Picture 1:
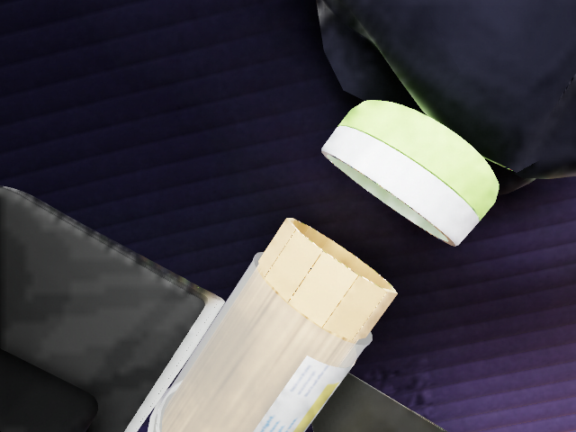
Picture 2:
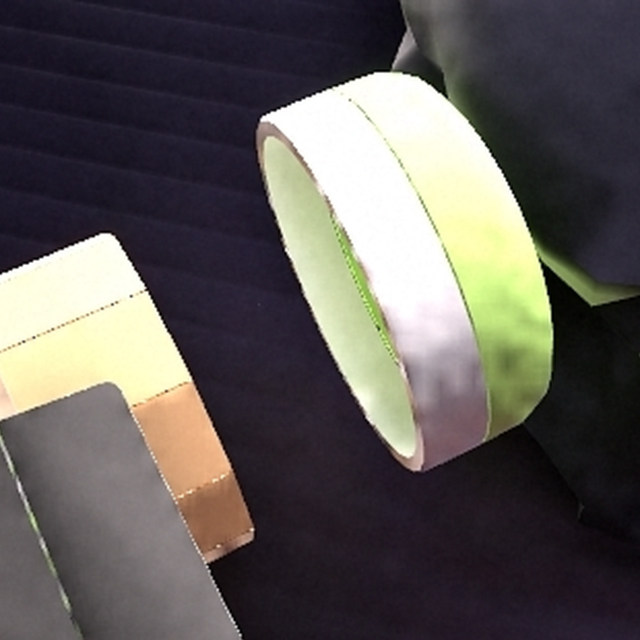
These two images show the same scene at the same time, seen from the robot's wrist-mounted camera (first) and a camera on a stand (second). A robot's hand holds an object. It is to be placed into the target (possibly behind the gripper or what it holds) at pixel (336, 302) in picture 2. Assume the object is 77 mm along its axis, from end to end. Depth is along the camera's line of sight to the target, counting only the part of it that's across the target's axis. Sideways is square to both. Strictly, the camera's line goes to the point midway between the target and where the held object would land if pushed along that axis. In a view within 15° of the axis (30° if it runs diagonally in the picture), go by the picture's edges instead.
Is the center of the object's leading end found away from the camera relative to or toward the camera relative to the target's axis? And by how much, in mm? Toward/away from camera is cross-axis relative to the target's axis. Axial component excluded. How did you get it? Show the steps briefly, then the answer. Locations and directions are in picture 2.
Picture 2: leading end at x=180, y=389, target at x=336, y=302
Picture 1: leading end at x=340, y=252, target at x=383, y=196
Let g be the gap along the axis, d the offset away from picture 2's camera, and s the offset downward in picture 2
s ≈ 1.8 mm
In picture 2 it looks 20.8 mm out along the axis: 0.99 g + 0.17 d = 20.8
In picture 1 it looks 0.2 mm across the axis (right is positive): -0.78 d + 0.62 s = 0.2
Solving: g = 20.8 mm, d = 1.2 mm
=> Away, 1.2 mm
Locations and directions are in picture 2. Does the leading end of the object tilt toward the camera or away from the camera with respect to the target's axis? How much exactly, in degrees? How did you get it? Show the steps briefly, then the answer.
If it were straight, the object would be seen about 91° from end-on
It's seen about 86° from end-on
Its tail end leans 91 - 86 = 5° toward the camera, so its leading end points away from the camera
=> Away, 5°
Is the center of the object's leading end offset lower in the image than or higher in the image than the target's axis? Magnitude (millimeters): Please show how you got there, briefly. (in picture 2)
Leading end at x=180, y=389, target at x=336, y=302
Gap along the axis ≈ 20.9 mm
Pushed straight in, it lands at x=340, y=316
Its miss has a component of 14.8 px down in the image
Scale that way ≈ 8.42 px/mm
Offset = 14.8 / 8.42 = 1.8 mm
=> Lower, 1.8 mm
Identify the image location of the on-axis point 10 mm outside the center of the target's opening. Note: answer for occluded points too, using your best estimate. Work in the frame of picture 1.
x=361, y=224
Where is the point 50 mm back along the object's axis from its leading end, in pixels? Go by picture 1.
x=253, y=377
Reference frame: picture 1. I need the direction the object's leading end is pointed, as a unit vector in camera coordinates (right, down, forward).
[0.54, -0.83, -0.11]
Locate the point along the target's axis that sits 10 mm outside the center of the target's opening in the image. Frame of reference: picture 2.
x=259, y=337
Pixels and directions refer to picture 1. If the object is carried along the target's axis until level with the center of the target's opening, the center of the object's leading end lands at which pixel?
x=383, y=197
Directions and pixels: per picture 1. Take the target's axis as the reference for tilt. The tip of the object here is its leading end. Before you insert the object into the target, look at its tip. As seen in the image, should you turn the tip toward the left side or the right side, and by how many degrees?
The right side, 4 degrees
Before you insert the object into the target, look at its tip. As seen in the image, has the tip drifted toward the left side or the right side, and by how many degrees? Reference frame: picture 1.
The left side, 4 degrees
